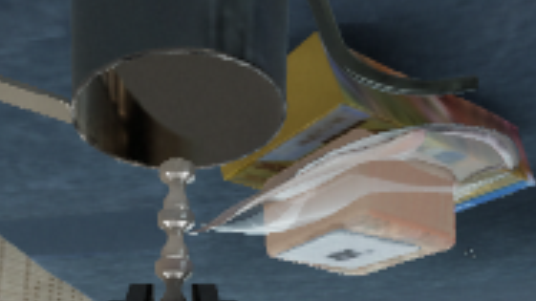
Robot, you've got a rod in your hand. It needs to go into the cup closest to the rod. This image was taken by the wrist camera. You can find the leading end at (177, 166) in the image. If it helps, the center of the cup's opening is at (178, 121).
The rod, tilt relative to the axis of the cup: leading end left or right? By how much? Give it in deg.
1 degree right

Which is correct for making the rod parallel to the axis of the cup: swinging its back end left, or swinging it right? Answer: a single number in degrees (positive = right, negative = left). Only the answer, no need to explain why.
1

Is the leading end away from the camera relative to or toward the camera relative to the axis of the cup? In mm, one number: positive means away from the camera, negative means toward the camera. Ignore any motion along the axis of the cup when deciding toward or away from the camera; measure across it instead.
11.1

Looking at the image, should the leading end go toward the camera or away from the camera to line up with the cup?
toward

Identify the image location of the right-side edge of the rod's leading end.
(195, 166)

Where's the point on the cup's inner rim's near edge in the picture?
(178, 53)

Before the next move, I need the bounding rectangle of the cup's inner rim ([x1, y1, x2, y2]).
[74, 54, 282, 168]

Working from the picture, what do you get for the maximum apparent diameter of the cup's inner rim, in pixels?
208

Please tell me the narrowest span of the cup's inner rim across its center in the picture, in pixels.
114

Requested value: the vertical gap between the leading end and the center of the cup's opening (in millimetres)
9.2

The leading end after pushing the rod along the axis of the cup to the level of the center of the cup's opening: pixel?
(177, 140)

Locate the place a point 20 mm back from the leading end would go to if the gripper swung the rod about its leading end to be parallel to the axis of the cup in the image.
(177, 224)
